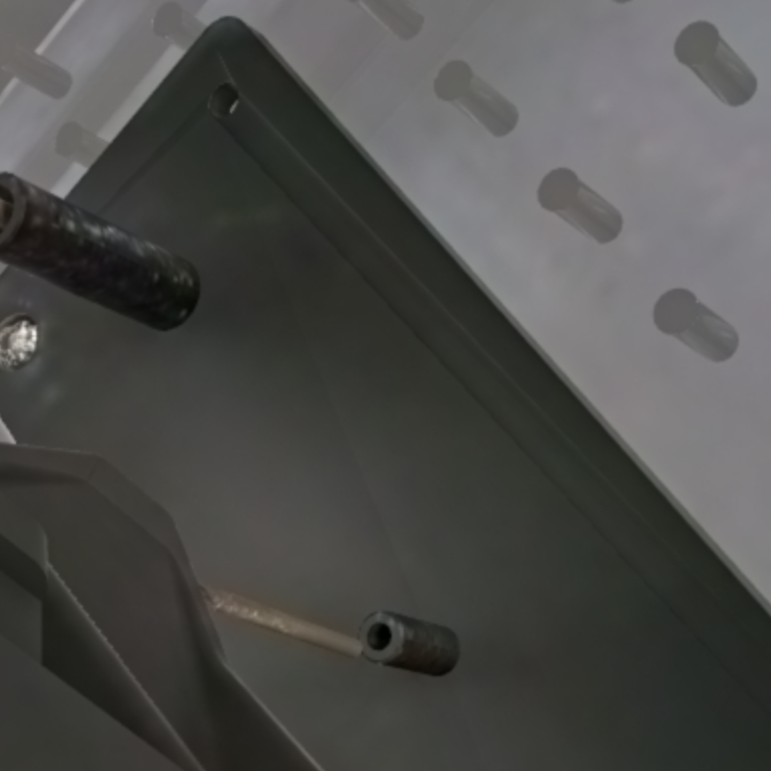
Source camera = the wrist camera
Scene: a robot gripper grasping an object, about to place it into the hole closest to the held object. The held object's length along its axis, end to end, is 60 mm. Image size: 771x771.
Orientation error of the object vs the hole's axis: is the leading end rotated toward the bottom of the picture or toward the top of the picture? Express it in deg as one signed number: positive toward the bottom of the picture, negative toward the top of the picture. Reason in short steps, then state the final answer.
Leading end at (354, 649)
30 mm back along its center line: (215, 599)
If it were straight, that would be at (203, 614)
The difference has a component of 16.8 px toward the top of the picture
At about 9.66 px/mm, that's 16.8 / 9.66 = 1.7 mm
Its back end leans asin(1.7 / 30) = 3° that way, so its leading end points toward the bottom of the picture
Answer: 3
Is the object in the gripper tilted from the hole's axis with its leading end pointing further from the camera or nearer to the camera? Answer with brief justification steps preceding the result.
If it were straight, the object would be seen about 32° from end-on
It's seen about 31° from end-on
Its back end leans 32 - 31 = 1° nearer to the camera, so its leading end points further from the camera
Answer: further
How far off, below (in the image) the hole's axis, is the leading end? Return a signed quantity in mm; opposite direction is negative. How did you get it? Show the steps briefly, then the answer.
Leading end at (354, 649), hole at (379, 636)
Gap along the axis ≈ 5.4 mm
Pushed straight in, it lands at (378, 654)
Its miss has a component of 17.5 px toward the bottom of the picture
Scale that way ≈ 8.35 px/mm
Offset = 17.5 / 8.35 = 2.1 mm
Answer: 2.1
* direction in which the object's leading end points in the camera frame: [0.52, 0.24, 0.82]
